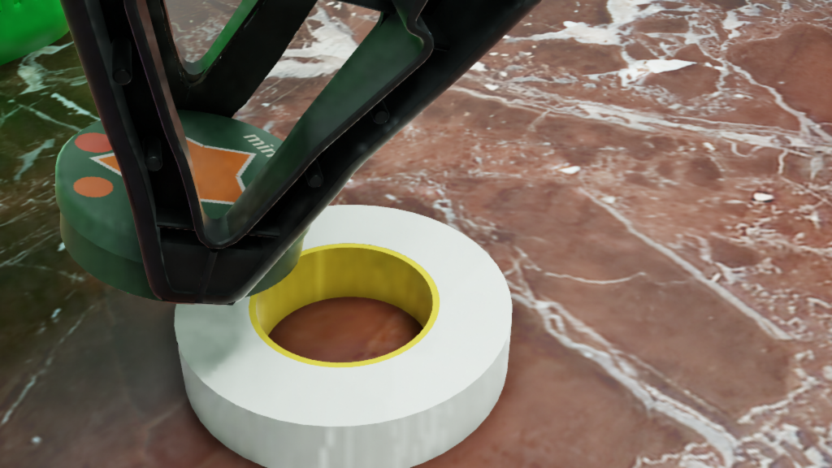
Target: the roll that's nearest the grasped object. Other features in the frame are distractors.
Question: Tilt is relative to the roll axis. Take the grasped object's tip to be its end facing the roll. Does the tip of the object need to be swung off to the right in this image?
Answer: Yes.
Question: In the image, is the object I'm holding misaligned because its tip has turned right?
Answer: No
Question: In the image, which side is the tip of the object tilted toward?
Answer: Left
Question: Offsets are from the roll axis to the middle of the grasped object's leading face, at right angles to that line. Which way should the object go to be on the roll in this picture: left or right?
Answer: right
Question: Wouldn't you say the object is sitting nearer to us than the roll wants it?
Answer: Yes
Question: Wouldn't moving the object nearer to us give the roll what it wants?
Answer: No
